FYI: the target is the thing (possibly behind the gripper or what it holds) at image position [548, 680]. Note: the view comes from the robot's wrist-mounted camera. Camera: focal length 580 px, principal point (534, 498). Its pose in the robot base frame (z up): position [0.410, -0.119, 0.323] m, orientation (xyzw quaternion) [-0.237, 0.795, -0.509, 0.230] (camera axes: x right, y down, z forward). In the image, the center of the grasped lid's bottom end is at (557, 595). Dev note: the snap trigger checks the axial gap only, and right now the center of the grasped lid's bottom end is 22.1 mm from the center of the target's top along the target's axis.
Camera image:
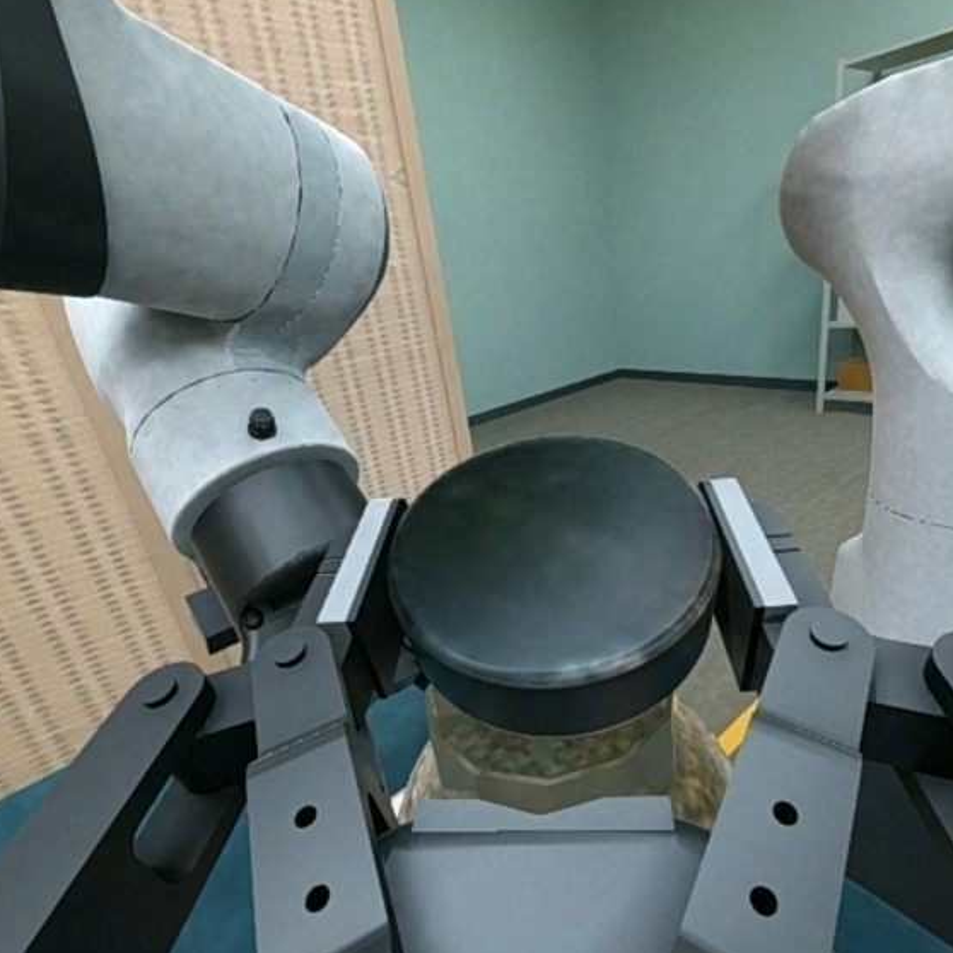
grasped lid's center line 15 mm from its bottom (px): (551, 549)
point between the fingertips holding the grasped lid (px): (552, 523)
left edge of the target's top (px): (423, 697)
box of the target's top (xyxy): [425, 610, 675, 784]
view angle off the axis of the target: 50 degrees
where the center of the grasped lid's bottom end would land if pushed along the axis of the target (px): (567, 675)
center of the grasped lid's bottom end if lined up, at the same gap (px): (536, 599)
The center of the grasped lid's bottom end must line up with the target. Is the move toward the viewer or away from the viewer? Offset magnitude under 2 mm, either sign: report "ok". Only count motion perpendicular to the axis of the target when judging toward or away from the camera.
ok
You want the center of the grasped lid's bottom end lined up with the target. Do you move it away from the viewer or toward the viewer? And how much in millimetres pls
1 mm toward
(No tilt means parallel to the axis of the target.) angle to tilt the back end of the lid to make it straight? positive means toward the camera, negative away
-20°
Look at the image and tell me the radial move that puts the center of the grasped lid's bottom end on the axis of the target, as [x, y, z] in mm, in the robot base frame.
[3.1, 3.6, 0.0]
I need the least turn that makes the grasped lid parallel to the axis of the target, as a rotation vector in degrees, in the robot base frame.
[16, 13, 0]
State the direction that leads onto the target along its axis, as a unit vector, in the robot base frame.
[0.00, 0.00, -1.00]
